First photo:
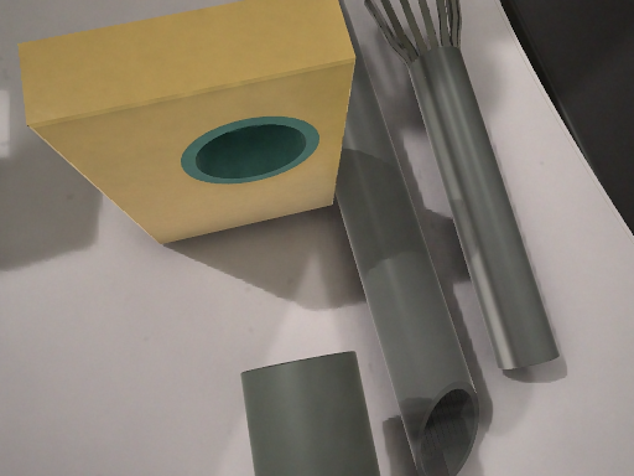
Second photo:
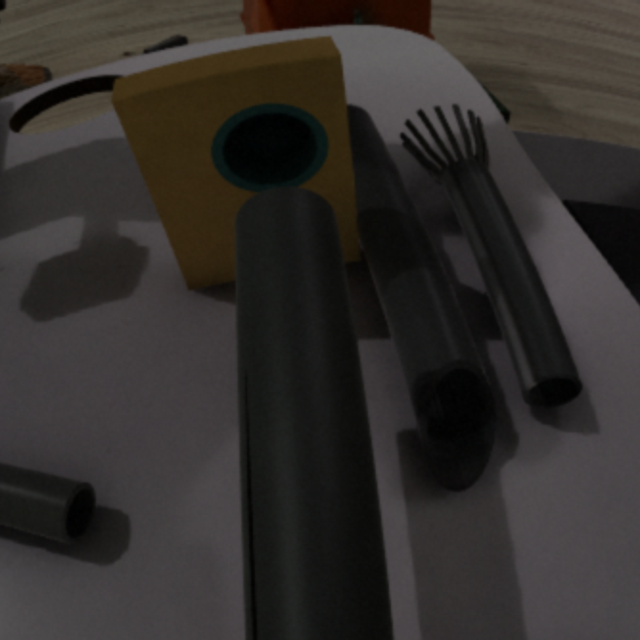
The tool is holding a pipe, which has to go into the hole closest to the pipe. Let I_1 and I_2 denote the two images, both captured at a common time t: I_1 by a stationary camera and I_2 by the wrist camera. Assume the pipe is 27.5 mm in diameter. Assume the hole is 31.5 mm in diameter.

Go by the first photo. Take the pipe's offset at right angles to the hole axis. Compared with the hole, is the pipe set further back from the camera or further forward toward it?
Further forward
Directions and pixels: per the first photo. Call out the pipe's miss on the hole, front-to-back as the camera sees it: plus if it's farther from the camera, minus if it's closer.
-7.6 mm
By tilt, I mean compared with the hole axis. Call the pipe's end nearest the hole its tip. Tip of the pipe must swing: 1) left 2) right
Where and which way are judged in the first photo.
1
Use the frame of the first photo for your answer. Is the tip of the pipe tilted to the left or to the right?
The tip is tilted to the right.
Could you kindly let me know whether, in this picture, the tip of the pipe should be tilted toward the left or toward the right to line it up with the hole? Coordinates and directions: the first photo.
The tip should be tilted toward the left.
